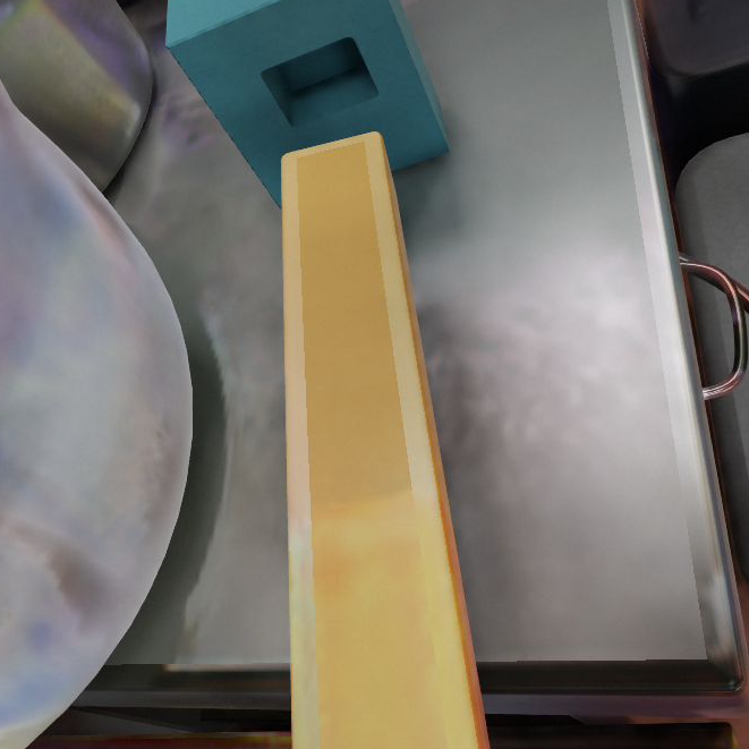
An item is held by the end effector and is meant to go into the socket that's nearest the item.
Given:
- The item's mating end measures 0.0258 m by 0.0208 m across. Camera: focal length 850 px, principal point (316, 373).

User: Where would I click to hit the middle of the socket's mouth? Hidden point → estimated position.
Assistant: (320, 84)
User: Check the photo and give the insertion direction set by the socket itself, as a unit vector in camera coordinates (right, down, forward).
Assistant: [-0.06, -0.86, 0.51]
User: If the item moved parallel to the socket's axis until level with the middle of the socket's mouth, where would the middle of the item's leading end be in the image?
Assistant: (330, 83)
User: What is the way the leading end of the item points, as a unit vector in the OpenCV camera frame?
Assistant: [-0.04, -0.75, 0.66]
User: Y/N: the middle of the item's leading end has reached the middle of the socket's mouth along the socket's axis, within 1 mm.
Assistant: no
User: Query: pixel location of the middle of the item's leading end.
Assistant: (339, 173)
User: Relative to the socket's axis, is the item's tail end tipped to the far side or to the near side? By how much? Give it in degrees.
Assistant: near side, 11°
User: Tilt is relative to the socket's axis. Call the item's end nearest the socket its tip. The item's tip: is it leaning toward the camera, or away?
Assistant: away
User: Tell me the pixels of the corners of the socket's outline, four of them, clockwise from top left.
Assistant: (258, 72), (352, 34), (380, 95), (292, 128)
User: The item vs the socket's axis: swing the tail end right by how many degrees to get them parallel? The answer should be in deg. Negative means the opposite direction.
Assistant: 0
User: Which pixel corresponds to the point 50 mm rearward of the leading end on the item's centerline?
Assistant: (352, 310)
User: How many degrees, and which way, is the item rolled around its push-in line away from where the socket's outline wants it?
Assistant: 9° clockwise.
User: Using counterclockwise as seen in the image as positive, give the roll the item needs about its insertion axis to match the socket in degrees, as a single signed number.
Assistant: 9
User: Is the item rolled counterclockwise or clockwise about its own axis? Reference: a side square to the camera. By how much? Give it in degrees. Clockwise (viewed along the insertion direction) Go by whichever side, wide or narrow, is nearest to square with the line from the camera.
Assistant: counterclockwise, 9°
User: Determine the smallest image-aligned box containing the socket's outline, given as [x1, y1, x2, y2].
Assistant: [258, 34, 380, 128]
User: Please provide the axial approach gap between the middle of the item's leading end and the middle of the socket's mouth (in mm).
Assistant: 33.7 mm
